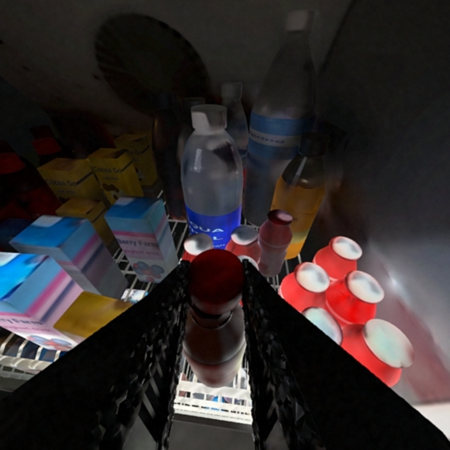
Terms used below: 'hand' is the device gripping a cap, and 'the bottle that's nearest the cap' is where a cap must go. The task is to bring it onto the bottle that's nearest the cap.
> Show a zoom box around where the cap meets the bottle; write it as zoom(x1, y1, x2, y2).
zoom(160, 240, 260, 340)
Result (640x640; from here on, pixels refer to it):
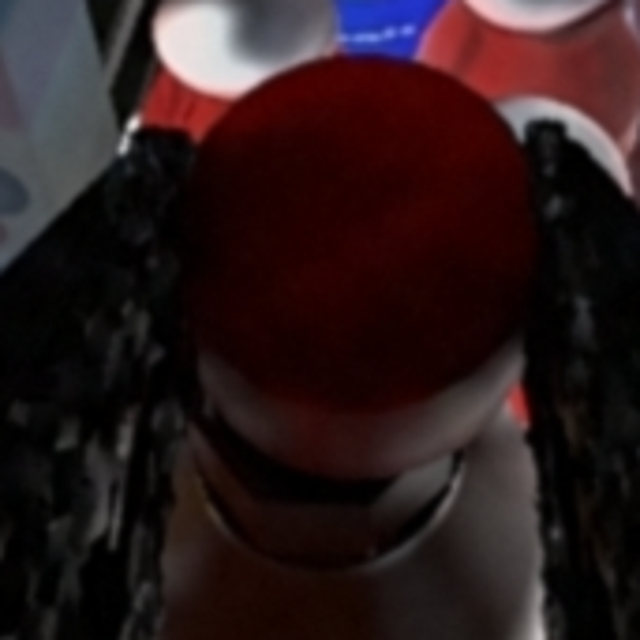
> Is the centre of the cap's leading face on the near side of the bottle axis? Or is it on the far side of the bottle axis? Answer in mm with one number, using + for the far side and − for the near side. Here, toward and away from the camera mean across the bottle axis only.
+3
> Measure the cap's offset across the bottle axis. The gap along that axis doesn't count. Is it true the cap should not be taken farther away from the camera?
Yes
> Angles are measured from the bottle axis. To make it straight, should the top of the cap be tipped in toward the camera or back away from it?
It should be tipped 10 degrees back away from the camera.
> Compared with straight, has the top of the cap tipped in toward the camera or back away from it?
It has tipped 10 degrees in toward the camera.
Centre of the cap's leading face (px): [362, 285]
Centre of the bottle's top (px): [323, 366]
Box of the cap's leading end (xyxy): [184, 123, 539, 479]
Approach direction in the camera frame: [-0.01, 0.74, 0.68]
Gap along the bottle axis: 8 mm
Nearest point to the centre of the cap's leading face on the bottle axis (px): [319, 319]
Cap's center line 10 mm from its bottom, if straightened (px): [359, 221]
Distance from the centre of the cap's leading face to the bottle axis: 5 mm
